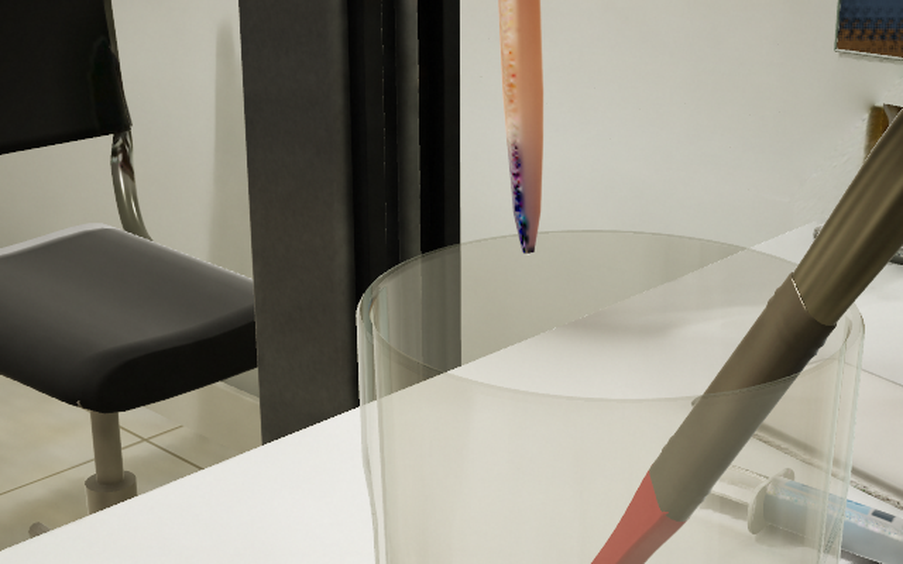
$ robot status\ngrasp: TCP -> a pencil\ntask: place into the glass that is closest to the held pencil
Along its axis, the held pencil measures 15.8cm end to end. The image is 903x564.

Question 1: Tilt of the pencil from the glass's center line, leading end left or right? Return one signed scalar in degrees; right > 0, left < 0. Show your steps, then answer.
Leading end at [528, 254]
30 mm back along its center line: [522, 90]
If it were straight, that would be at [529, 92]
The difference has a component of 7.4 px left
At about 5.68 px/mm, that's 7.4 / 5.68 = 1.3 mm
Its back end leans asin(1.3 / 30) = 2° that way, so its leading end points right
So: 2

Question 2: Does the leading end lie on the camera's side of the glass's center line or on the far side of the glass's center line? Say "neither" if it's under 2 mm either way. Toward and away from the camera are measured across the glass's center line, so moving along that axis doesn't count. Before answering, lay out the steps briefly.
Leading end at [528, 254], glass at [606, 302]
Gap along the axis ≈ 0.3 mm
Pushed straight in, it lands at [528, 256]
Its miss has a component of 44.9 px away from the camera
Scale that way ≈ 1.87 px/mm
Offset = 44.9 / 1.87 = 24.0 mm
So: far side

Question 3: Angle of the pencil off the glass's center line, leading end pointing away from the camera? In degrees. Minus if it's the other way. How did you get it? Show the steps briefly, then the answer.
If it were straight, the pencil would be seen about 72° from end-on
It's seen about 76° from end-on
Its back end leans 76 - 72 = 4° away from the camera, so its leading end points towards the camera
So: -4

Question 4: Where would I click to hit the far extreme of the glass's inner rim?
[602, 232]

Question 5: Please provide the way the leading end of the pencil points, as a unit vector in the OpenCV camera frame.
[0.04, 0.97, 0.25]
